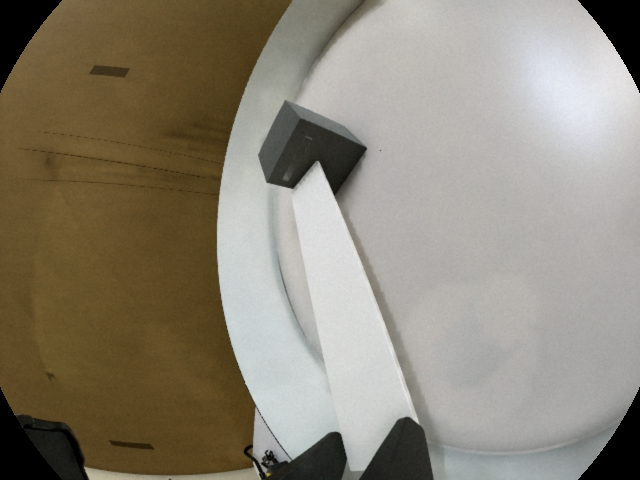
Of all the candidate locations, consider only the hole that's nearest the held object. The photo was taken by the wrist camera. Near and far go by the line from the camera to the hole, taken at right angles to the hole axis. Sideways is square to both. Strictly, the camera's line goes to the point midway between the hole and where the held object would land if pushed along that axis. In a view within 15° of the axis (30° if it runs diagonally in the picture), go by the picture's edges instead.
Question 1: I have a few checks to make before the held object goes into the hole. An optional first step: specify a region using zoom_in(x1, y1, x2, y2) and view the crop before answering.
zoom_in(220, 90, 450, 320)
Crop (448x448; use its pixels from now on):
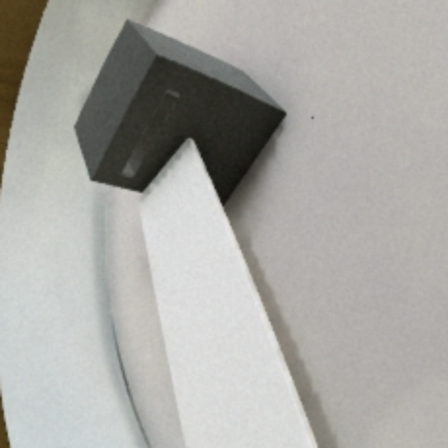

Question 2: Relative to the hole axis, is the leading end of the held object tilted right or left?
Right

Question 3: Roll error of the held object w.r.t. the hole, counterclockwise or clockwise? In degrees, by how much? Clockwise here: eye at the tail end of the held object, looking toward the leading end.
10° clockwise

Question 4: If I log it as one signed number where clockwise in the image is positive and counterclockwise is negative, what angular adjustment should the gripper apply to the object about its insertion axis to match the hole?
-10°

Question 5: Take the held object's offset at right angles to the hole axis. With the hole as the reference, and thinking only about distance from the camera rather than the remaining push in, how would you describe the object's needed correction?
Closer to the camera

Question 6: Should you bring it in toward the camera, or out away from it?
In toward the camera

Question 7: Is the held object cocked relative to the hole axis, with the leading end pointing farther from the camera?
Yes

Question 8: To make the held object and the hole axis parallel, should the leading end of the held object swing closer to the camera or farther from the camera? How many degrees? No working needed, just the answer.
9° closer
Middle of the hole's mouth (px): (149, 135)
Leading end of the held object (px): (164, 169)
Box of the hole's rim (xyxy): [122, 92, 178, 175]
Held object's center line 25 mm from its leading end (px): (173, 199)
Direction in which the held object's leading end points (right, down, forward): [-0.19, -0.69, 0.70]
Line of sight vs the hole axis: 34°
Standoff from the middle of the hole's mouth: 1.2 mm
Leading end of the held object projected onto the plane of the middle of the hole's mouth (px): (163, 168)
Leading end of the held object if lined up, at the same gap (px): (149, 137)
